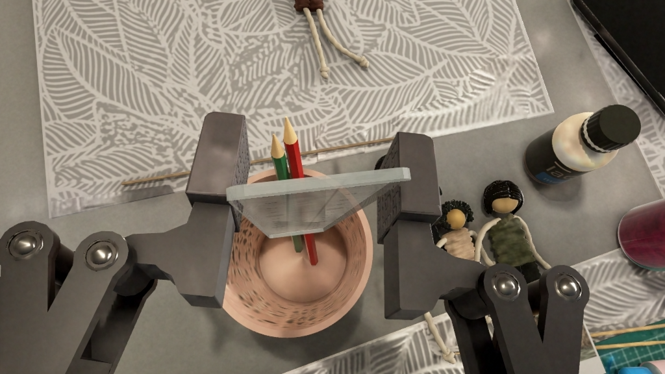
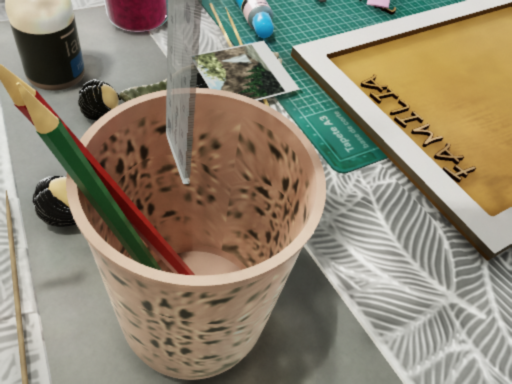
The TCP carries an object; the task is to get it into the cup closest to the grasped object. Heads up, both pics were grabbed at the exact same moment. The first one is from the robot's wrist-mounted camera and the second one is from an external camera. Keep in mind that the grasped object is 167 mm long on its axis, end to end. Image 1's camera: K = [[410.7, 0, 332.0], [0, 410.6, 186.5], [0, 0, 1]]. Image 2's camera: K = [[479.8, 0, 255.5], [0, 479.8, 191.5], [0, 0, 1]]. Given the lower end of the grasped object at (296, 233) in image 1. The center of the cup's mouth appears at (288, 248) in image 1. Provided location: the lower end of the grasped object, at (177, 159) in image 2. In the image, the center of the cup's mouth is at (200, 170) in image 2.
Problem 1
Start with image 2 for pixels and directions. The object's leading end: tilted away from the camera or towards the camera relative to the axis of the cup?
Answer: Towards
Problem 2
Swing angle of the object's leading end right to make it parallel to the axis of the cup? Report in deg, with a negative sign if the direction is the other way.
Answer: 2
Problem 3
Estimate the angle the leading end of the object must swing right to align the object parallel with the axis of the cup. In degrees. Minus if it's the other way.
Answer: 2
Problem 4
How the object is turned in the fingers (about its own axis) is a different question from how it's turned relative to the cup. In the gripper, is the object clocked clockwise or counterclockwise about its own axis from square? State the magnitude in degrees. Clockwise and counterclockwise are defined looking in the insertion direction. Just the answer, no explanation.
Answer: Counterclockwise, 12°
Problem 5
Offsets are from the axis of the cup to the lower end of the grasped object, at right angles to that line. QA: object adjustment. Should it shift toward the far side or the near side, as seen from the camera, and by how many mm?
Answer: Near side, 3.4 mm
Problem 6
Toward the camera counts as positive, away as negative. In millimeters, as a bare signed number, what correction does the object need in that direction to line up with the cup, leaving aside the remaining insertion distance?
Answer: 3.4
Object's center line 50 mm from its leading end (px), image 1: (299, 227)
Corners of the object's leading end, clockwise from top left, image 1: (270, 235), (322, 228), (322, 231), (270, 238)
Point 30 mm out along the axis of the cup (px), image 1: (282, 245)
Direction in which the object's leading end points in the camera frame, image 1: [-0.11, 0.16, 0.98]
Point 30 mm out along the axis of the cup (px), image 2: (204, 108)
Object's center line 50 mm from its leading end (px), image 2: (182, 30)
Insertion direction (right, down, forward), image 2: [-0.12, 0.62, 0.77]
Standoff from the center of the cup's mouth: 2.1 mm
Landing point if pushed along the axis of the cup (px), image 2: (177, 163)
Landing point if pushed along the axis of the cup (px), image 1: (296, 233)
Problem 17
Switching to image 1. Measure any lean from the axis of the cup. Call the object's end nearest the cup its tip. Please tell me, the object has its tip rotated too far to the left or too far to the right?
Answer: Too far to the left.
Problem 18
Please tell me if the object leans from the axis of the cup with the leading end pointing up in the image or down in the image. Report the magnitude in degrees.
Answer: Up, 3°
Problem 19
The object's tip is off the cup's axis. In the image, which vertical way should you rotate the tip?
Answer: Down
